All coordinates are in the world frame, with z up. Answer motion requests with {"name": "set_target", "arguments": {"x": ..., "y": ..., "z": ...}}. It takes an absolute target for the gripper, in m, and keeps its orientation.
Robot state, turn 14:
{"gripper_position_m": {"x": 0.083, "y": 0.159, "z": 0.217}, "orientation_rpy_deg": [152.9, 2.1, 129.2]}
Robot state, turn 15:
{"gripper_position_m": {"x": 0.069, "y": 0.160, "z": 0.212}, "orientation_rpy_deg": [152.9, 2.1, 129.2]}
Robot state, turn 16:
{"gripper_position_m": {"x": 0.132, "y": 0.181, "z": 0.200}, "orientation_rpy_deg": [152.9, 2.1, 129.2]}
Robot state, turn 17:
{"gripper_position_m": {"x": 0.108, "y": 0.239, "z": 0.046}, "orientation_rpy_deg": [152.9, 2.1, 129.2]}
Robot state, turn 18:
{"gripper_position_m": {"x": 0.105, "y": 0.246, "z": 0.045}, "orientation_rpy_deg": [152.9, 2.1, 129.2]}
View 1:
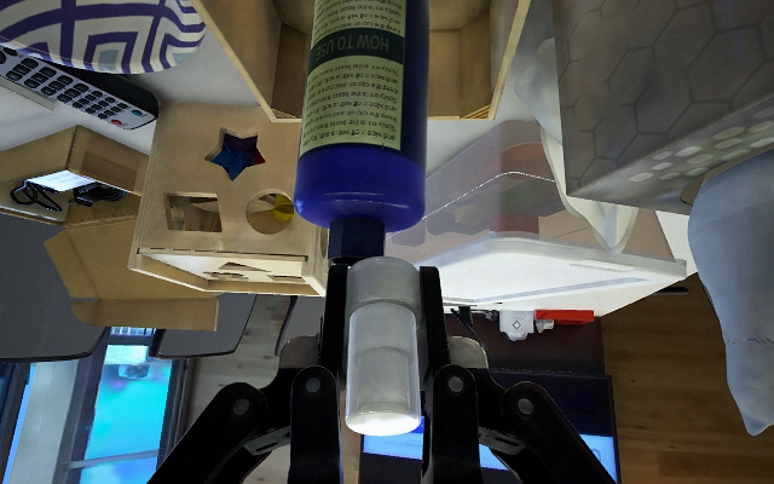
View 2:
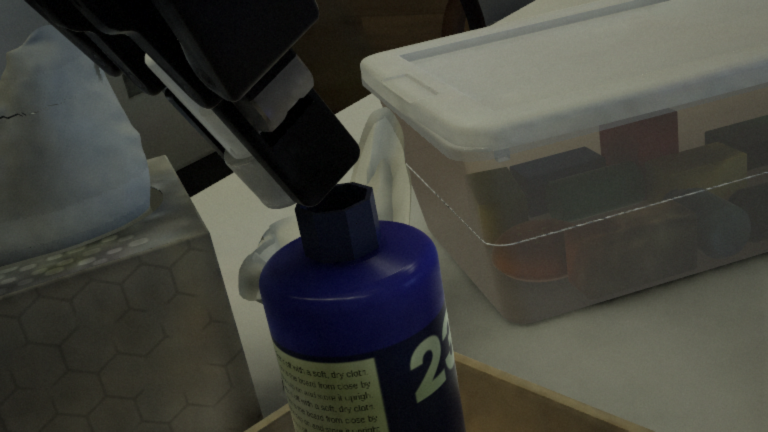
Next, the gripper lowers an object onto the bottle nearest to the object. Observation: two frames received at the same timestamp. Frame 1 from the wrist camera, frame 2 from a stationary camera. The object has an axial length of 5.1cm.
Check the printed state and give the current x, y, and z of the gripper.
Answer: {"x": 0.105, "y": 0.246, "z": 0.045}
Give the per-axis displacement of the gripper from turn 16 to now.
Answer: {"x": -0.027, "y": 0.065, "z": -0.155}
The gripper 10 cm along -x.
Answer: {"name": "set_target", "arguments": {"x": 0.005, "y": 0.246, "z": 0.045}}
